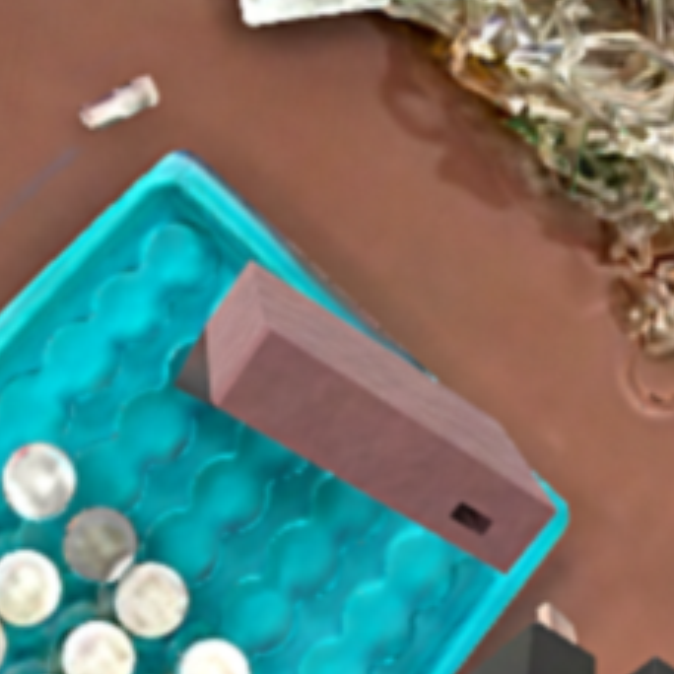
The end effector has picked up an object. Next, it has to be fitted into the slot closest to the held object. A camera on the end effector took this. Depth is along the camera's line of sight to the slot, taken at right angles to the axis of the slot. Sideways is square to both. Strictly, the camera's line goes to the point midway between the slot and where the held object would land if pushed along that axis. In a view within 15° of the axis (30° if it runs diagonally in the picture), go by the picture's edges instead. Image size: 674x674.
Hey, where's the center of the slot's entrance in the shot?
(471,519)
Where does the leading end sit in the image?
(555,617)
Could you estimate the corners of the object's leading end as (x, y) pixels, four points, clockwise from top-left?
(536,609), (547,600), (574,625), (562,633)
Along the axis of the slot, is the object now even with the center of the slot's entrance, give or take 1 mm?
no
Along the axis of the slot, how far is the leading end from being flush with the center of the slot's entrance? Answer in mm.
20.0 mm
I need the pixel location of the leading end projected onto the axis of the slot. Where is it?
(520,611)
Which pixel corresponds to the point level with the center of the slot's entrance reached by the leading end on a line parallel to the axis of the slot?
(502,525)
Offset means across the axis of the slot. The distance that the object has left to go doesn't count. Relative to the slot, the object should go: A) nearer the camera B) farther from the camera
A
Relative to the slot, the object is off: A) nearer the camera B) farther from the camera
B
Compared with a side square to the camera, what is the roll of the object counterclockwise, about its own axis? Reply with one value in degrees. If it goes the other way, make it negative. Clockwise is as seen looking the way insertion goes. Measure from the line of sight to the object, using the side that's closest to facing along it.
31
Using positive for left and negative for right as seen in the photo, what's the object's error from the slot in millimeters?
-2.8 mm
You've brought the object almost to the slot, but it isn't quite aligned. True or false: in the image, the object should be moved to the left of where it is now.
True
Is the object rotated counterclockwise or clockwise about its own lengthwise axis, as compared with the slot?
clockwise
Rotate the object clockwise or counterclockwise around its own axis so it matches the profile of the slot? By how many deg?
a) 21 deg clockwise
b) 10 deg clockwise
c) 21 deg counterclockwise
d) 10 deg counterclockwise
d
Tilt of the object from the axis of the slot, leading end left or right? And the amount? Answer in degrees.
Unclear from this view: probably between 16 deg left and 20 deg right. A closer look or another angle would help.
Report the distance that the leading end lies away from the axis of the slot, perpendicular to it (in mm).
3.9
